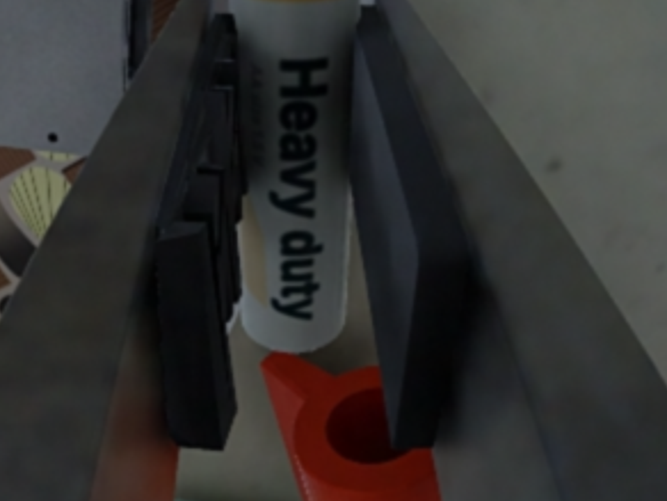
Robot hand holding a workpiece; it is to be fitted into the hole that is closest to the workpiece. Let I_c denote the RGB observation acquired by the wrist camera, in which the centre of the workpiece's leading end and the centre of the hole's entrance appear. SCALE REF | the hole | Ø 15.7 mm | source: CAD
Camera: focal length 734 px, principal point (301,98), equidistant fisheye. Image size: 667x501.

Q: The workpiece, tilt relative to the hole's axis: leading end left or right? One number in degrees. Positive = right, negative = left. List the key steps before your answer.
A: Leading end at (293,321)
30 mm back along its center line: (294,128)
If it were straight, that would be at (247,130)
The difference has a component of 46.1 px right
At about 8.56 px/mm, that's 46.1 / 8.56 = 5.4 mm
Its tail end leans asin(5.4 / 30) = 10° that way, so its leading end points left
Answer: -10
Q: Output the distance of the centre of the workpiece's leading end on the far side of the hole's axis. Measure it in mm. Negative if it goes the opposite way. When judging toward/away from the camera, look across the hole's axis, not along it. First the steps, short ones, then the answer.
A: Leading end at (293,321), hole at (375,424)
Gap along the axis ≈ 22.5 mm
Pushed straight in, it lands at (319,424)
Its miss has a component of 11.8 px away from the camera
Scale that way ≈ 4.75 px/mm
Offset = 11.8 / 4.75 = 2.5 mm
Answer: 2.5
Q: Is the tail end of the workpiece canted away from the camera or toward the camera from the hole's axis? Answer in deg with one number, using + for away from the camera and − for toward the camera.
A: -2
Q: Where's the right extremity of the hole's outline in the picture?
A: (425,412)
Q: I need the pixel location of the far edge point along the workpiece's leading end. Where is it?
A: (288,288)
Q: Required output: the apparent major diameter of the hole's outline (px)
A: 102
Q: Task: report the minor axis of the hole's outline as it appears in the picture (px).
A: 75
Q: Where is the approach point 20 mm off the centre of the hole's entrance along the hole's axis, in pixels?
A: (359,333)
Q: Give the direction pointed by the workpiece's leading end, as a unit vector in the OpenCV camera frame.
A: [-0.01, 0.91, 0.42]
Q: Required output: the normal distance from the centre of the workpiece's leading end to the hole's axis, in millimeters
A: 8.9
